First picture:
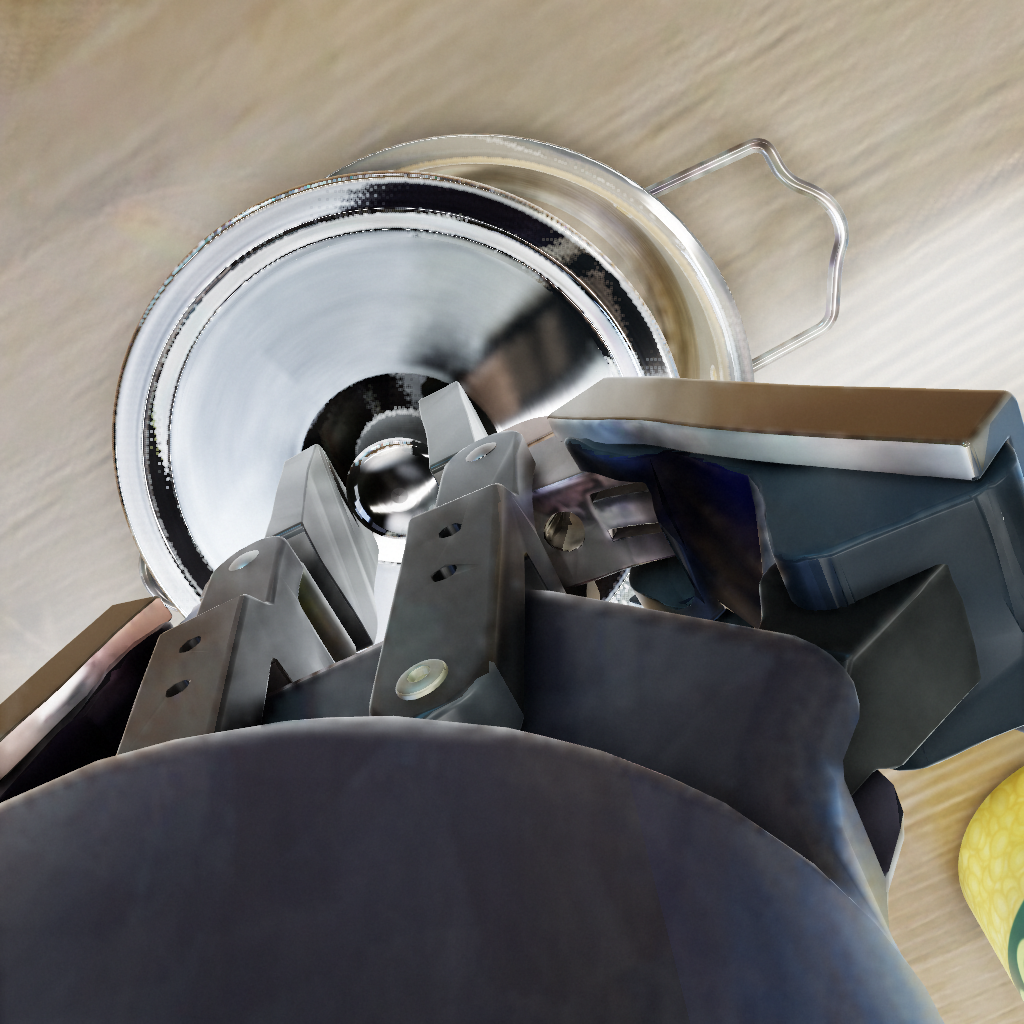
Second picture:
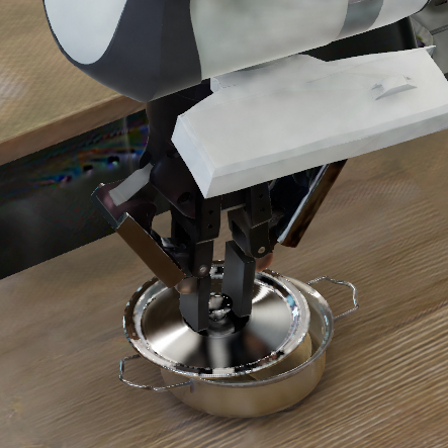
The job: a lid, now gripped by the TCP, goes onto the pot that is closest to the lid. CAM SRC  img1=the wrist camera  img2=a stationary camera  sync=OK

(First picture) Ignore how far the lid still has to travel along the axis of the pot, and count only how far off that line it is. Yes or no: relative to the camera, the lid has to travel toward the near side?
Yes

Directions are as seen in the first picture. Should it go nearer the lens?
Yes

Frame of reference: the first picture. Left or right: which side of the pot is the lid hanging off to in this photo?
left

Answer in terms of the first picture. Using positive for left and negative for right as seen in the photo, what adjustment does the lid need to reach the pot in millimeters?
-12 mm
